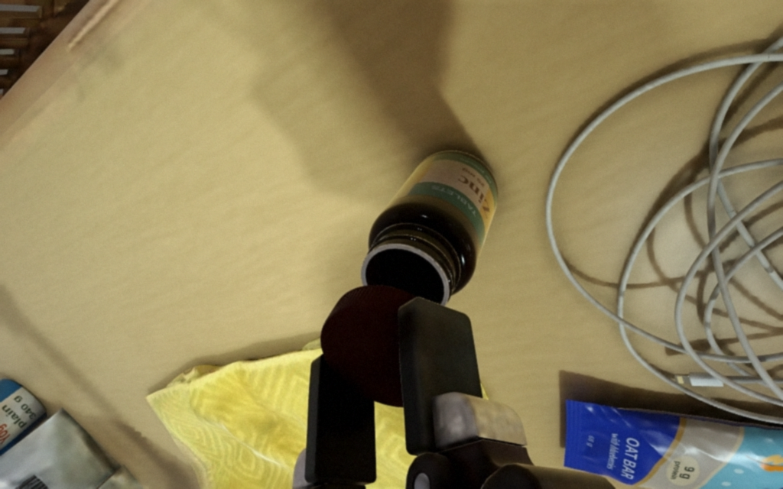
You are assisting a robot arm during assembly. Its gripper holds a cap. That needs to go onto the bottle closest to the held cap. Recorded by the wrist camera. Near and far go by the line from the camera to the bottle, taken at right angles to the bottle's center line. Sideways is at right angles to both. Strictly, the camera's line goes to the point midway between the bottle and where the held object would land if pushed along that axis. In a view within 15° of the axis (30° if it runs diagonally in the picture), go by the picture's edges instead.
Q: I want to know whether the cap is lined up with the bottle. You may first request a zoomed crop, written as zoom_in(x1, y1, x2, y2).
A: zoom_in(320, 190, 570, 440)
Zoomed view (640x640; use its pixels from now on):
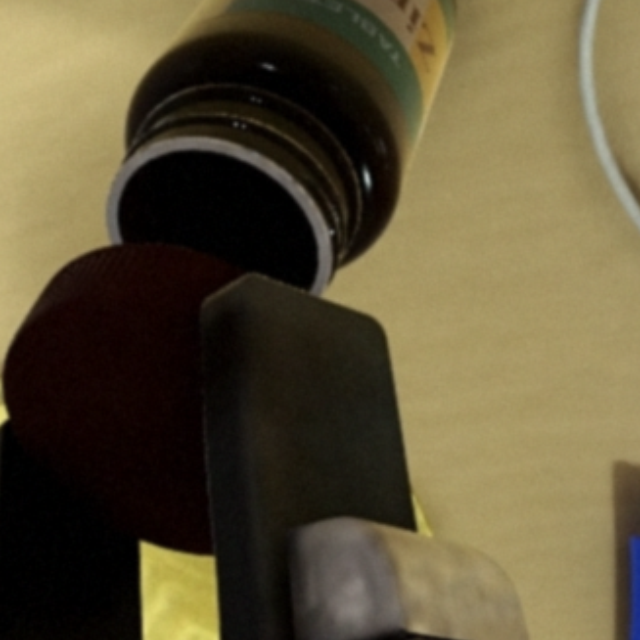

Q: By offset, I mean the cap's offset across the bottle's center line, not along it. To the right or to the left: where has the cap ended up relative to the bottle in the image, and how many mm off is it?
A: To the right, 5.0 mm

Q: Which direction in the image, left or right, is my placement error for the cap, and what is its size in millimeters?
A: Right, 5.0 mm

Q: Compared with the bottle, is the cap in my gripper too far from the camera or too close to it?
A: It's too close to the camera.

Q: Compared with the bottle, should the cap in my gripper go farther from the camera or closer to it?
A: It should go farther from the camera.
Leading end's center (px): (185, 376)
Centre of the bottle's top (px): (214, 241)
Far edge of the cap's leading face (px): (136, 466)
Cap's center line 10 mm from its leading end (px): (155, 435)
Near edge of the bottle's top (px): (258, 155)
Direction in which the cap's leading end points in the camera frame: [0.35, -0.52, 0.78]
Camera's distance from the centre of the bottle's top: 16.6 cm
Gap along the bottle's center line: 29.8 mm
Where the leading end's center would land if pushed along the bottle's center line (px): (255, 237)
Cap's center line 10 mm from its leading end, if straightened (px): (156, 434)
